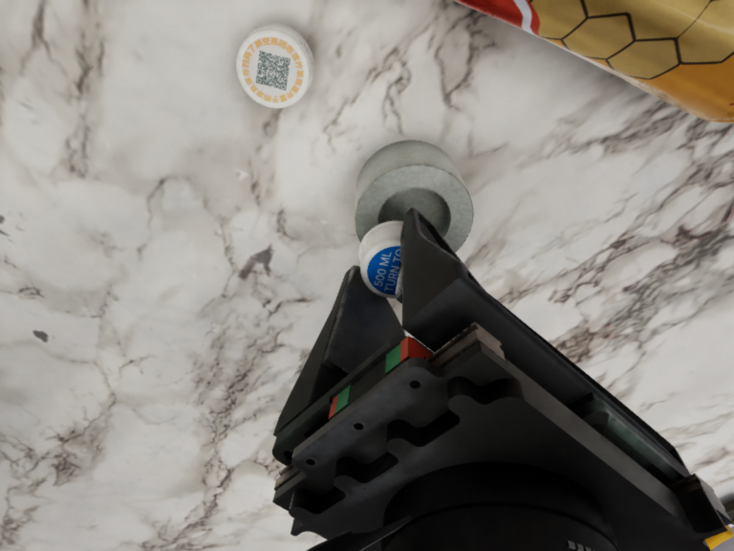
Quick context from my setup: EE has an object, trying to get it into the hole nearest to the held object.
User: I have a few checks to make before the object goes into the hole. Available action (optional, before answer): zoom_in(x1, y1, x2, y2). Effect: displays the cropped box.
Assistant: zoom_in(310, 140, 490, 320)
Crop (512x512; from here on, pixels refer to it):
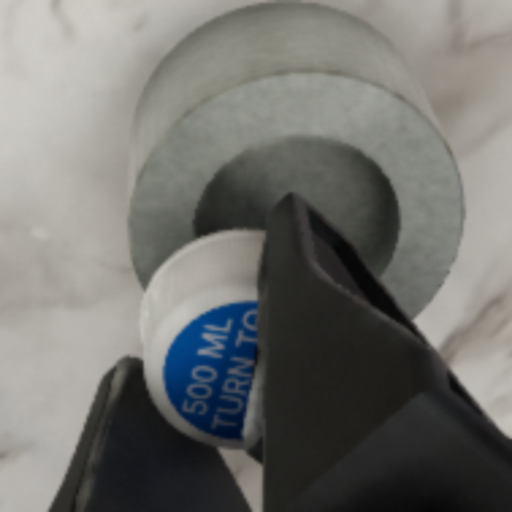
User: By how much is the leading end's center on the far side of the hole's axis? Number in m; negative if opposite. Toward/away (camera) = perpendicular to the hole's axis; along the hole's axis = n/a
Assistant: 0.0081
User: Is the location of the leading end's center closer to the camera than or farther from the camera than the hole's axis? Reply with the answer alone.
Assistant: Farther
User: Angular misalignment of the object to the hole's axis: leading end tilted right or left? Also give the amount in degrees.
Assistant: 0 deg
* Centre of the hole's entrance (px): (296, 231)
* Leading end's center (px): (241, 317)
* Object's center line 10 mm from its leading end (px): (245, 354)
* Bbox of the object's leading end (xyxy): [139, 227, 342, 399]
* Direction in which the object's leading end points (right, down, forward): [-0.01, -0.58, 0.81]
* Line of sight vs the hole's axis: 29 deg
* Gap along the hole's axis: 0.0093 m
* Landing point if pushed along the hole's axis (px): (237, 286)
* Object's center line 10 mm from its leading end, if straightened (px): (245, 353)
